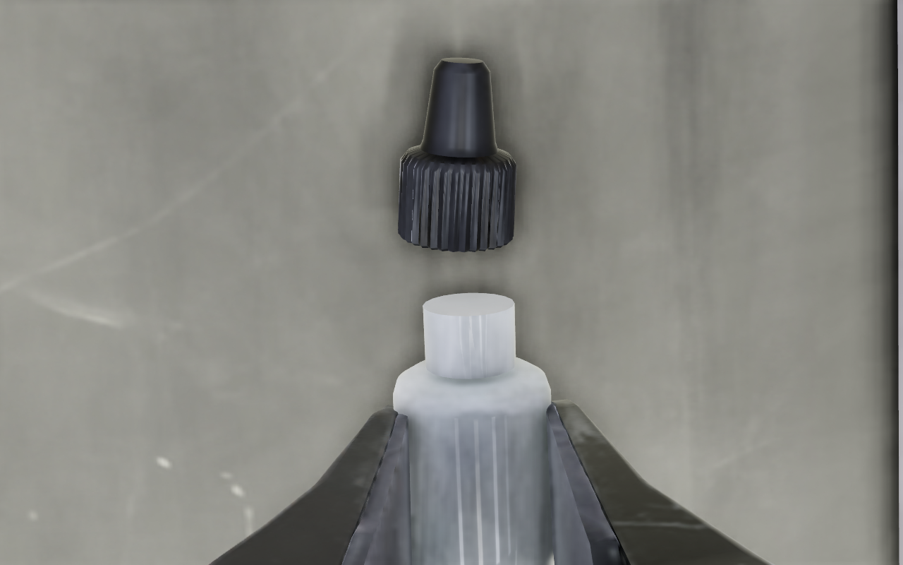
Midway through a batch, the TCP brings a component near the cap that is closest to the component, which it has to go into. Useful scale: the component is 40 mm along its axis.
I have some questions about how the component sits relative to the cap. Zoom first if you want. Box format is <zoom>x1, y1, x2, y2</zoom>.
<zoom>230, 45, 750, 565</zoom>
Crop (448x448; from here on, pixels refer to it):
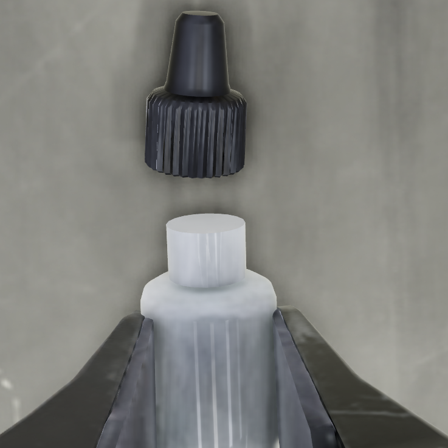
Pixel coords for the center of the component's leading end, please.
(205, 223)
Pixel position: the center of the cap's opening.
(194, 164)
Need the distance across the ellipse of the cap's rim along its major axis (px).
80 px
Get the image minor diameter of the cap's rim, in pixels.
23 px
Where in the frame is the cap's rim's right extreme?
(235, 166)
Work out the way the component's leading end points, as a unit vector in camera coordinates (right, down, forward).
[-0.04, -0.97, -0.23]
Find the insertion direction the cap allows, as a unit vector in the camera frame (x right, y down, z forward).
[0.04, -0.95, -0.32]
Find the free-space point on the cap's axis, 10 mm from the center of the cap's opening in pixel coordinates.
(191, 224)
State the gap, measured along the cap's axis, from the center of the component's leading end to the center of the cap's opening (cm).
0.61 cm
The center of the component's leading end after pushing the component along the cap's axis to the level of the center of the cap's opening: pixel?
(207, 184)
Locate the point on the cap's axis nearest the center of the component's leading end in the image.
(192, 201)
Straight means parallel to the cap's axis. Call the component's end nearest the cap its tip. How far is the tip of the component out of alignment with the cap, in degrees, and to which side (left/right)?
4.6 degrees, left
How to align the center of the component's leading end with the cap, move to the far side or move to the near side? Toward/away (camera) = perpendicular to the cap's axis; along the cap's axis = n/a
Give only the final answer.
far side
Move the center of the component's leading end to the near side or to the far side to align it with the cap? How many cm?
far side, 0.97 cm
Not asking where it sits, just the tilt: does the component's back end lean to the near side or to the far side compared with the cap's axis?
near side
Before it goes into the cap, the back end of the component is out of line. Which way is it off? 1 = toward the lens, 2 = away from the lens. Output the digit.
1
